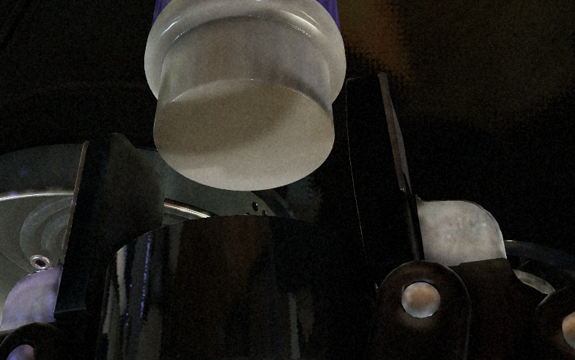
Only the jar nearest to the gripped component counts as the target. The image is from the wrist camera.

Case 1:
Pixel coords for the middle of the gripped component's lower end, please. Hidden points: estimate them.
(242, 281)
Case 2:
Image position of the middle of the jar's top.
(244, 141)
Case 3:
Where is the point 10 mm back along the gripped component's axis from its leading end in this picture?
(242, 339)
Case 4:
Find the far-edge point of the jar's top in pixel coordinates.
(243, 192)
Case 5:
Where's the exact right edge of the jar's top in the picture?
(334, 143)
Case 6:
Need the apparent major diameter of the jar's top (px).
182
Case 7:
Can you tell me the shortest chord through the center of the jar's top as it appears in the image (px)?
110
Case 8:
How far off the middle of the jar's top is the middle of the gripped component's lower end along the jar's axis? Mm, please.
35.2 mm
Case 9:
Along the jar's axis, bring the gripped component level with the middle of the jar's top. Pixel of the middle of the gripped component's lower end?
(245, 122)
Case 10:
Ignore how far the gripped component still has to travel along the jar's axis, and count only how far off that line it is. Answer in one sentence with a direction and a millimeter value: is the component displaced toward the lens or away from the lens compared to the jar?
It is displaced 6.7 mm toward the lens.
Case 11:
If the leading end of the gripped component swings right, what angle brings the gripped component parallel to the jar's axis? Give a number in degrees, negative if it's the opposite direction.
1
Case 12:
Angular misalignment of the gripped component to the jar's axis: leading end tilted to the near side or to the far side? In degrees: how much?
1° to the near side
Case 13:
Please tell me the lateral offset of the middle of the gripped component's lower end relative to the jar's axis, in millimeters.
6.7
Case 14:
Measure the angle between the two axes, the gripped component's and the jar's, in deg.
1
